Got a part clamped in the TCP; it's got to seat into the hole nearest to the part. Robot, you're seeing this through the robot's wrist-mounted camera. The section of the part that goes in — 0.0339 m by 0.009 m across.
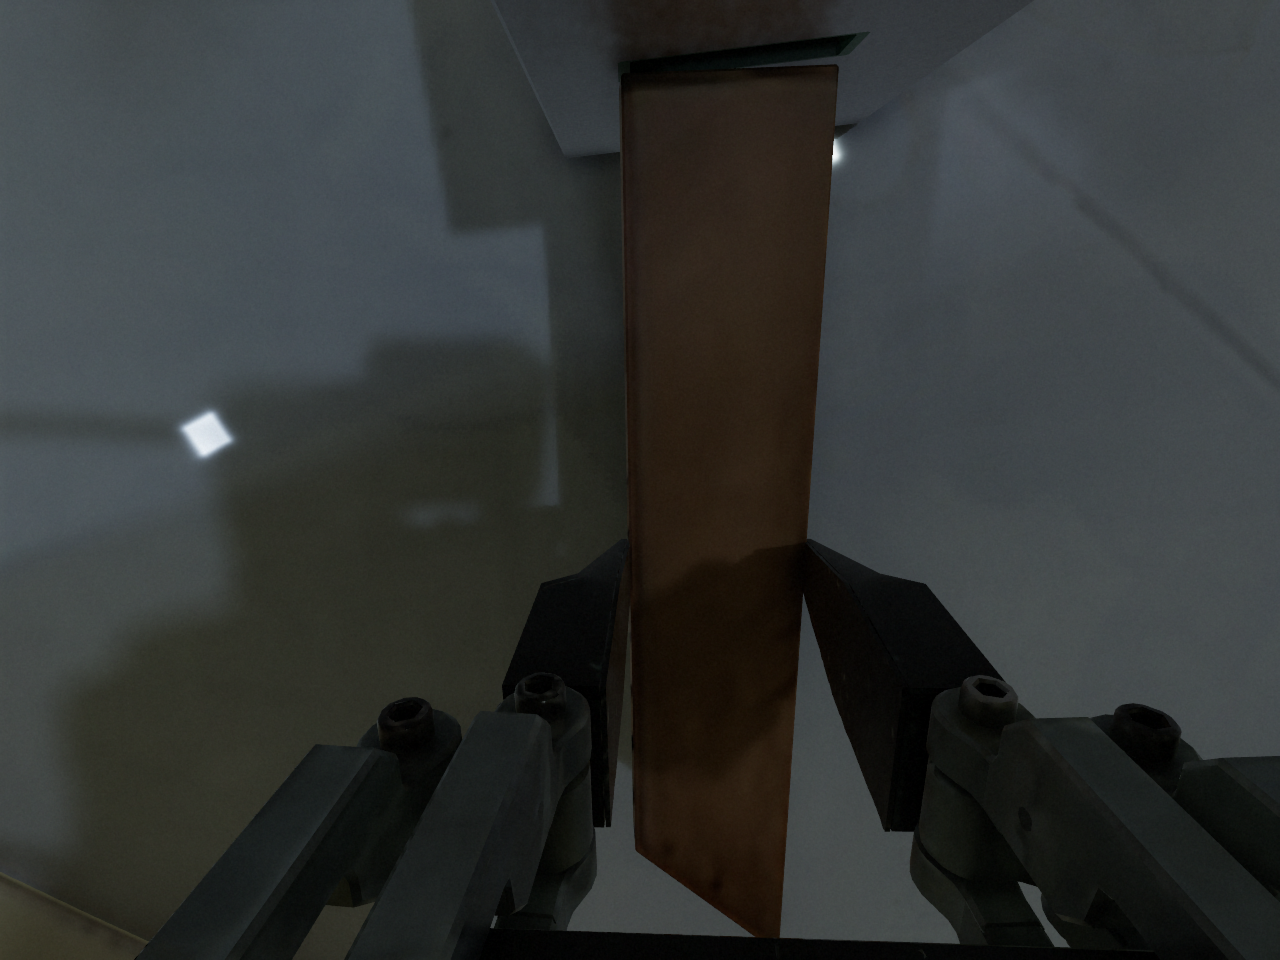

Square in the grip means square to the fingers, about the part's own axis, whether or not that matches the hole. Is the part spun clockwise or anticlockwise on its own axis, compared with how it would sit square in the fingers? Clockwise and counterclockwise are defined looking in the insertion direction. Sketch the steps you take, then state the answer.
Across its leading end, its midline runs from (620, 71) to (830, 71)
Square in the fingers, that would run from (620, 74) to (833, 68)
So it's rolled about 6° clockwise
=> Clockwise
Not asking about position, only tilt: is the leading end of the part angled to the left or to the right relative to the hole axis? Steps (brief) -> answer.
Leading end at (726, 71)
50 mm back along its center line: (719, 384)
If it were straight, that would be at (747, 383)
The difference has a component of 27.7 px to the left
At about 5.59 px/mm, that's 27.7 / 5.59 = 5.0 mm
Its rear end leans asin(5.0 / 50) = 6° that way, so its leading end points to the right
=> Right
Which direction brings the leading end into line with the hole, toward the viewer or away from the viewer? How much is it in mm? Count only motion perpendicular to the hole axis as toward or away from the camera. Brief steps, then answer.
Leading end at (726, 71), hole at (738, 58)
Gap along the axis ≈ 1.7 mm
Pushed straight in, it lands at (725, 59)
Its miss has a component of 1.0 px toward the viewer
Scale that way ≈ 1.9 px/mm
Offset = 1.0 / 1.9 = 0.5 mm
=> Away, 0.5 mm
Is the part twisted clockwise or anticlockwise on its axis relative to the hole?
Clockwise
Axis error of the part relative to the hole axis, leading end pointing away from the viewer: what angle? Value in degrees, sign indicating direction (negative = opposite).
0
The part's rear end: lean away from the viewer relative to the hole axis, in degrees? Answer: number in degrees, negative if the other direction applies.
0
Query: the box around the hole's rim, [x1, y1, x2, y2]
[629, 33, 857, 80]
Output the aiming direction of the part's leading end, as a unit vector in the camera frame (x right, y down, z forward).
[-0.02, -0.95, -0.30]
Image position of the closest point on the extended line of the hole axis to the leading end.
(739, 70)
